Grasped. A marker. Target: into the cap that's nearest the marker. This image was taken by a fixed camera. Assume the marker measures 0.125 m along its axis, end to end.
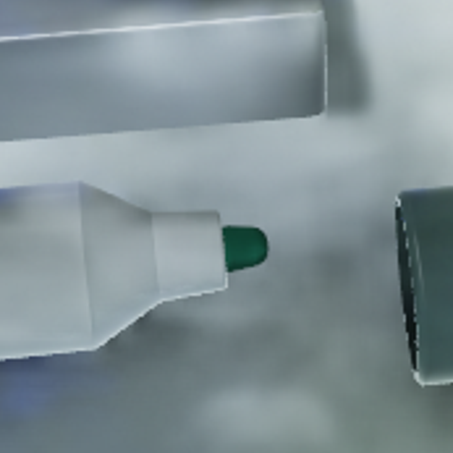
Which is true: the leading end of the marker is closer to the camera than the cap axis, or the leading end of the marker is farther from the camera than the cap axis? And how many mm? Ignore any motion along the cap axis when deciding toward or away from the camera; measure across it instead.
Unclear from this view: somewhere between 5.0 mm closer and 9.0 mm farther. A closer look or another angle would help.
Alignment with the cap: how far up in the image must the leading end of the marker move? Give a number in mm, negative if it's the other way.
-5.0
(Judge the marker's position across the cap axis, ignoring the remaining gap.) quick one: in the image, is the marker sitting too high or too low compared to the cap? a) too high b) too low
a
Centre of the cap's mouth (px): (406, 287)
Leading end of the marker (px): (268, 244)
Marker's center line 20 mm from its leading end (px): (43, 268)
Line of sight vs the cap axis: 86°
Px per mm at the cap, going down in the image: 11.5
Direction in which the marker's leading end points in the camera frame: [0.99, -0.10, 0.06]
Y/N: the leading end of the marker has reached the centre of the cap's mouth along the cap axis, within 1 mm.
No
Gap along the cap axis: 11.7 mm
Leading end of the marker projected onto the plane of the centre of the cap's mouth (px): (398, 231)
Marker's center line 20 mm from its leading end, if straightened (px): (44, 267)
